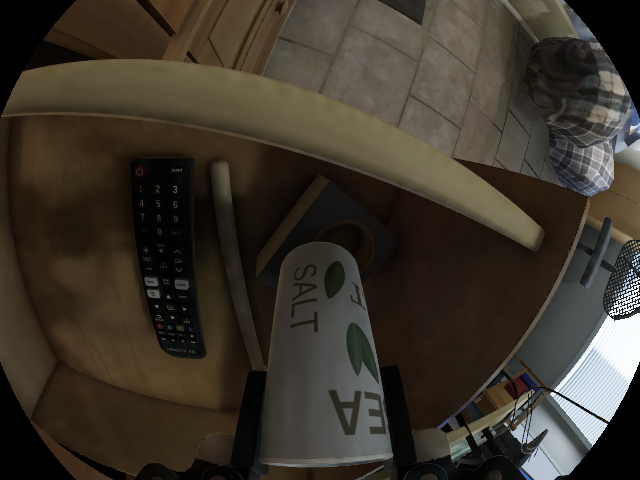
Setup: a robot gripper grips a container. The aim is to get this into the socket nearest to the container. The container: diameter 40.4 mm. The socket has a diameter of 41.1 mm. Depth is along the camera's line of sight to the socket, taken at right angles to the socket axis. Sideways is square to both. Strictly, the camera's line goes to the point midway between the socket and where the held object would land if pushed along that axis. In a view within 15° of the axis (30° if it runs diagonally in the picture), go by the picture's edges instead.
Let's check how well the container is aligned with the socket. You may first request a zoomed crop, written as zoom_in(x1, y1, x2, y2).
zoom_in(140, 110, 510, 480)
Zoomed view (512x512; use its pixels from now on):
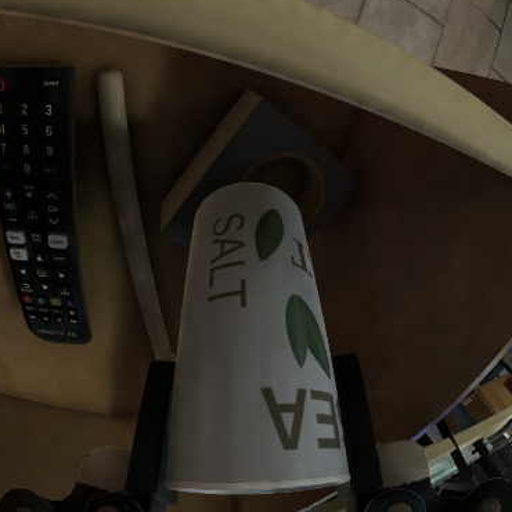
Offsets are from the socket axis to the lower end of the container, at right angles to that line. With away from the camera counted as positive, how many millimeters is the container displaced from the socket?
-12.7 mm
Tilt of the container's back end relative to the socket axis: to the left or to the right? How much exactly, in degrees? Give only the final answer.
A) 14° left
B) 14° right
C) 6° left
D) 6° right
A
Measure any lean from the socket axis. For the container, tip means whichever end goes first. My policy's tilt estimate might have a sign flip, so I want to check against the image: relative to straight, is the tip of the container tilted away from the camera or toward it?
The tip is tilted toward the camera.
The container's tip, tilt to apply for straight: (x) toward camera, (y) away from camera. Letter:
y
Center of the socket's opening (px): (281, 198)
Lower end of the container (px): (247, 223)
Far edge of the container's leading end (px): (269, 255)
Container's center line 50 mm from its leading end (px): (252, 342)
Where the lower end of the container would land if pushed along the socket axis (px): (236, 196)
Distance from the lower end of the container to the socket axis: 21.4 mm
